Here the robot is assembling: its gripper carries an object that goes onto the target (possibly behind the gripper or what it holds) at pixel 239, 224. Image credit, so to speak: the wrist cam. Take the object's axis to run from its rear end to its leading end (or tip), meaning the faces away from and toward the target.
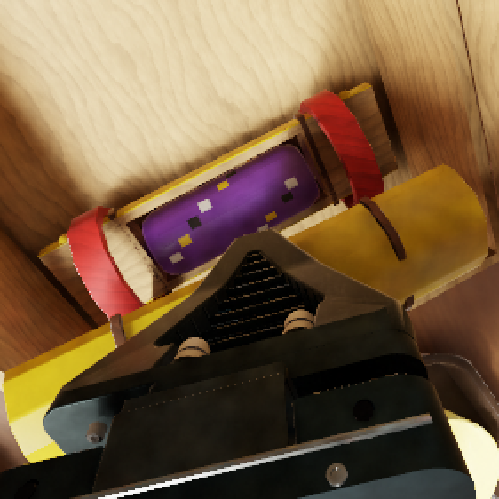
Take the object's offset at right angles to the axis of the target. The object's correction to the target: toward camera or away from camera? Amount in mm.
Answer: Toward camera, 12 mm.

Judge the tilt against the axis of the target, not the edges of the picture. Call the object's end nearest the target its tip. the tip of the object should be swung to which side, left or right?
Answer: right

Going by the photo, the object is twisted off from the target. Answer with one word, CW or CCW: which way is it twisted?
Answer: CW

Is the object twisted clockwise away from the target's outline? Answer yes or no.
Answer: Yes

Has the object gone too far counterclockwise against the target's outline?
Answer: No
